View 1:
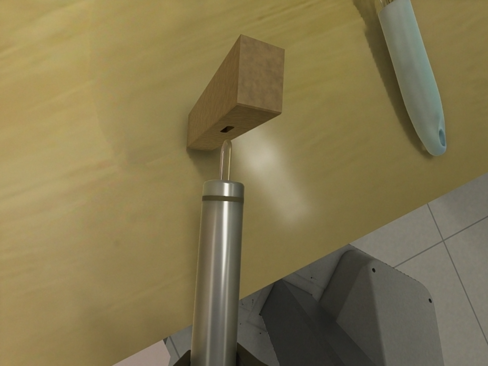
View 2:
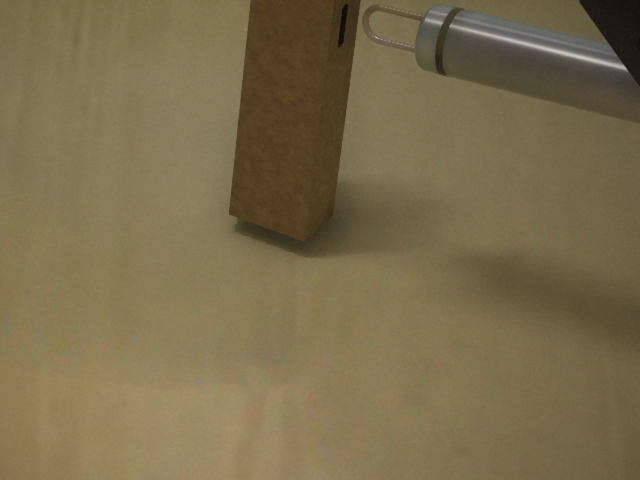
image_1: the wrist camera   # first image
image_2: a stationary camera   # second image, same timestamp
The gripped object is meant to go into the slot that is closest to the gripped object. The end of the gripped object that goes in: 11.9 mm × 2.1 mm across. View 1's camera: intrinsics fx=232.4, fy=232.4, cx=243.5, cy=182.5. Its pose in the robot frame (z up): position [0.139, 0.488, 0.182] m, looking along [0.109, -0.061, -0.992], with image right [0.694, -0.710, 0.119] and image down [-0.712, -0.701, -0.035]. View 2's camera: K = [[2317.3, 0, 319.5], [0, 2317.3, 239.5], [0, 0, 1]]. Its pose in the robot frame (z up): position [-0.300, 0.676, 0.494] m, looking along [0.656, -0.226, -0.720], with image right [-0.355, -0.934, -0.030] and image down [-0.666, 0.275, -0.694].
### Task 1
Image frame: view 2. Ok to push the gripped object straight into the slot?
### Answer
No. Swing the gripped object's back end 4° toward the bottom of the picture and 4° to the far side, pivoting on its leading end. Shift the gripped object 3.2 mm toward the bottom of the picture and 3.0 mm to the far side. Then slide it straight in.
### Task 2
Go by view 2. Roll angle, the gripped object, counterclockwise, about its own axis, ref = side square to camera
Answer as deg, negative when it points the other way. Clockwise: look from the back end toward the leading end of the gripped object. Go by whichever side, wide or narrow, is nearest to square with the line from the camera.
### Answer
+25
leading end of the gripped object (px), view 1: [226, 139]
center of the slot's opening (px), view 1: [226, 129]
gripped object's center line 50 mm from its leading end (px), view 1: [220, 247]
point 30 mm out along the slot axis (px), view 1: [223, 189]
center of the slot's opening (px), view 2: [342, 25]
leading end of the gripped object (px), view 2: [362, 19]
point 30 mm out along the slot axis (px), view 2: [439, 57]
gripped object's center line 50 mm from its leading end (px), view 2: [525, 59]
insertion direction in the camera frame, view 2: [-0.88, -0.32, 0.34]
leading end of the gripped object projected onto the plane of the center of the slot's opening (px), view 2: [342, 13]
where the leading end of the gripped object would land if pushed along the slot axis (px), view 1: [227, 127]
